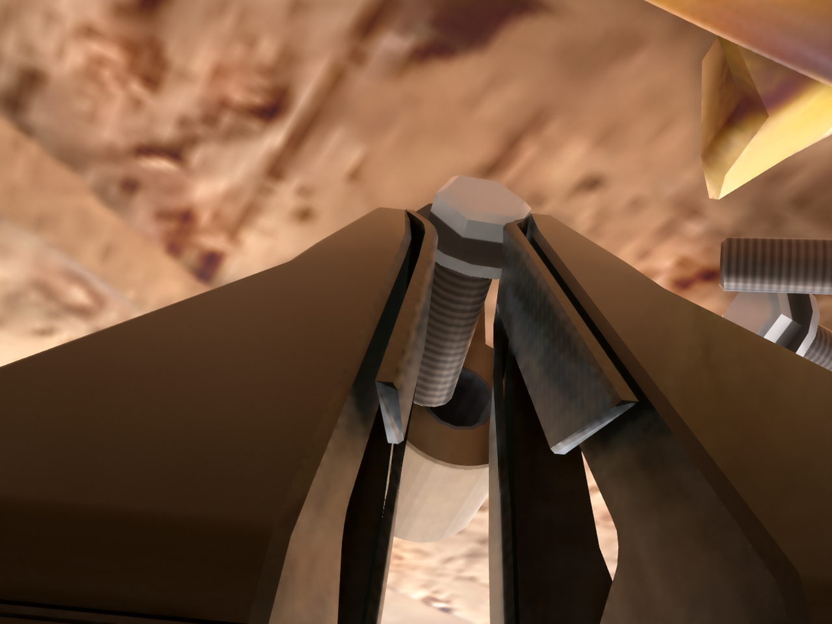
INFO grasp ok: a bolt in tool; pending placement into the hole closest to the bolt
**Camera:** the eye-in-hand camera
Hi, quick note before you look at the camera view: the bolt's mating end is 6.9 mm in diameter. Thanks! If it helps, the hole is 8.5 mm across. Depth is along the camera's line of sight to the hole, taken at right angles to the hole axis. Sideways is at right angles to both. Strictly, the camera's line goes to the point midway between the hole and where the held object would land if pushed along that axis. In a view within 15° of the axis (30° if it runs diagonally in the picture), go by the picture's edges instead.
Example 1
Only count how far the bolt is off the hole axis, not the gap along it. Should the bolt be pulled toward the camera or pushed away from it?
pushed
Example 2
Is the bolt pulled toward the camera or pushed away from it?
pulled
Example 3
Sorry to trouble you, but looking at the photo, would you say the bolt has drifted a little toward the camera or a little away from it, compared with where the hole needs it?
toward
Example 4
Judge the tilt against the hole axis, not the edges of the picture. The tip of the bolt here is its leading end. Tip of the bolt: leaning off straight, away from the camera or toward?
Toward
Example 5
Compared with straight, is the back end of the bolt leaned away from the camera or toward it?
Away from the camera
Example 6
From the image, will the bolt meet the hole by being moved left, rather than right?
No
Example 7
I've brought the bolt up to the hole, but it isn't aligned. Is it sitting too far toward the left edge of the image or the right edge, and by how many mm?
The left edge, 4.1 mm
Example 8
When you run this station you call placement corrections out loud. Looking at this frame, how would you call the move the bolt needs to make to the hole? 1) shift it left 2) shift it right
2
